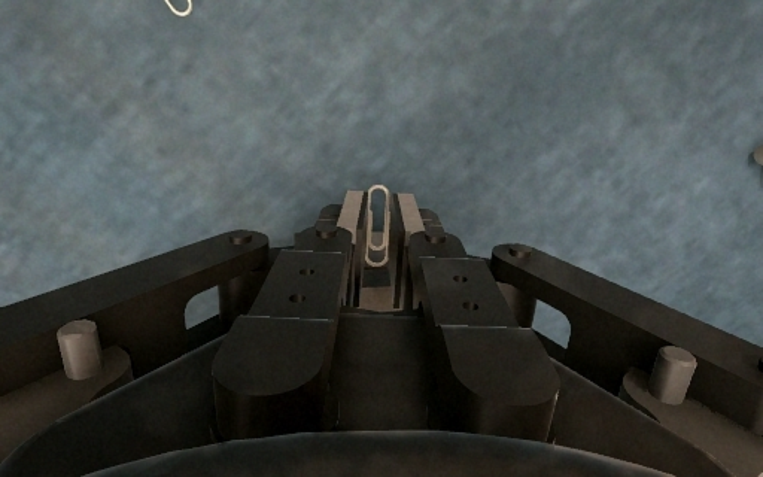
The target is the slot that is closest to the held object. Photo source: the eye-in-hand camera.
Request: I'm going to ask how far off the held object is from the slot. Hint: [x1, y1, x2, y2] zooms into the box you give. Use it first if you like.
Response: [300, 160, 450, 310]
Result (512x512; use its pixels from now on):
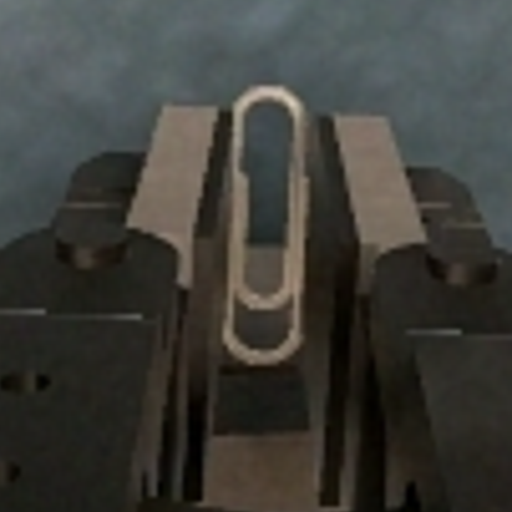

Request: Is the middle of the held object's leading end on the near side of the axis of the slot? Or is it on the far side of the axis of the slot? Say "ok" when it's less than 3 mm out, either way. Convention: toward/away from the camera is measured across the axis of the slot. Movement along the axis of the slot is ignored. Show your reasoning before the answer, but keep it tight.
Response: Leading end at [259, 363], slot at [258, 369]
Gap along the axis ≈ 2.7 mm
Pushed straight in, it lands at [258, 387]
Its miss has a component of 17.2 px to the near side
Scale that way ≈ 4.34 px/mm
Offset = 17.2 / 4.34 = 4.0 mm
=> near side

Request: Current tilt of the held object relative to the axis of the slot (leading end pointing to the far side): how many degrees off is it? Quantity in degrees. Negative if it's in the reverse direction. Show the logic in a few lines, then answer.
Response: If it were straight, the held object would be seen about 64° from end-on
It's seen about 65° from end-on
Its tail end leans 65 - 64 = 1° to the far side, so its leading end points to the near side
=> -1

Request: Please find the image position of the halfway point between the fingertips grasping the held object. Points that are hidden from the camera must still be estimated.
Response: [268, 236]

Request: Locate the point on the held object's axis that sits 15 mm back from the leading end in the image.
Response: [267, 222]

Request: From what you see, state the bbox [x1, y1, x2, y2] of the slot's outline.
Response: [213, 364, 304, 375]

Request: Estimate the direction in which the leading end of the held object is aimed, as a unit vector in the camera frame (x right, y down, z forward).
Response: [-0.06, 0.93, 0.37]

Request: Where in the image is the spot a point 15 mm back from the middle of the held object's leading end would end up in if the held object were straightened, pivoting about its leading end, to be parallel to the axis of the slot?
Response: [267, 223]
